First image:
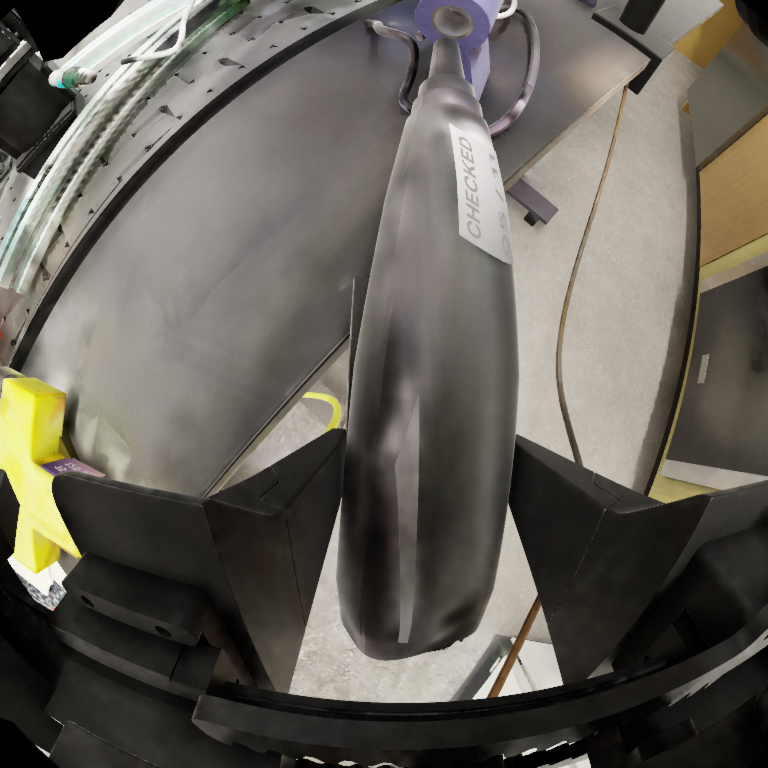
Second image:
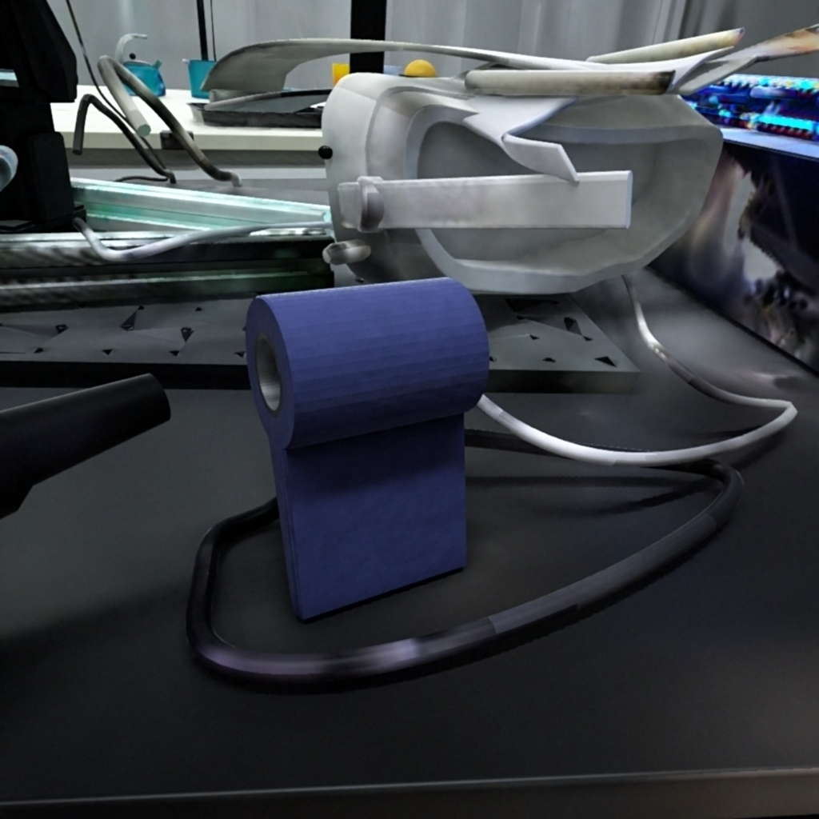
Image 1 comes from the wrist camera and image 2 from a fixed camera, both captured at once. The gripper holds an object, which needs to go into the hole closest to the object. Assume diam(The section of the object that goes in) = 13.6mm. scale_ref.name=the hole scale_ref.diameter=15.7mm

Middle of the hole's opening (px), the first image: (451, 22)
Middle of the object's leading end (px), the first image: (446, 46)
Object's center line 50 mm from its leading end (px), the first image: (446, 134)
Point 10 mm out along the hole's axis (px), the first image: (446, 31)
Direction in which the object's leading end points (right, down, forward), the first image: [0.07, -1.00, -0.04]
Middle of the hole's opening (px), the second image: (267, 374)
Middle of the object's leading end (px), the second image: (158, 397)
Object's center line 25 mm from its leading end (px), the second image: (23, 448)
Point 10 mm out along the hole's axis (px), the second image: (221, 381)
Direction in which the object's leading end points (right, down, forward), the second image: [0.72, -0.37, 0.59]
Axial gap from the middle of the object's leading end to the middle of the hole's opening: 23.2 mm
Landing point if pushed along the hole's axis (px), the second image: (272, 379)
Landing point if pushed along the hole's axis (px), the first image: (459, 23)
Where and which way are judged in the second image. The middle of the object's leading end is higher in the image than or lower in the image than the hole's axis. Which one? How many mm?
Lower, 1.2 mm
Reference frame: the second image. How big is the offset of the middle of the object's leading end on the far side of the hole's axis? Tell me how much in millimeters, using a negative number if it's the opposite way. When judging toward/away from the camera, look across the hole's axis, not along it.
-2.9
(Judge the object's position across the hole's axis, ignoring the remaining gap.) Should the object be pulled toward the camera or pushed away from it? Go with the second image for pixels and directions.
pushed
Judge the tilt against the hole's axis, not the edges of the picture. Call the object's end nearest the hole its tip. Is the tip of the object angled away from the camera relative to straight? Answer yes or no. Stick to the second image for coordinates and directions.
yes
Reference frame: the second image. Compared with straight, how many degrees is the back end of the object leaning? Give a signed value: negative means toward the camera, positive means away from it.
-11°
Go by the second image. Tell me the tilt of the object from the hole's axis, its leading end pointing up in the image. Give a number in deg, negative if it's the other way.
12
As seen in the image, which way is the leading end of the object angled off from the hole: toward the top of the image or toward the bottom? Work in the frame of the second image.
top
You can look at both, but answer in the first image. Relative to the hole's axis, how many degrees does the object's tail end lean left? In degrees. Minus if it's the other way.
-16
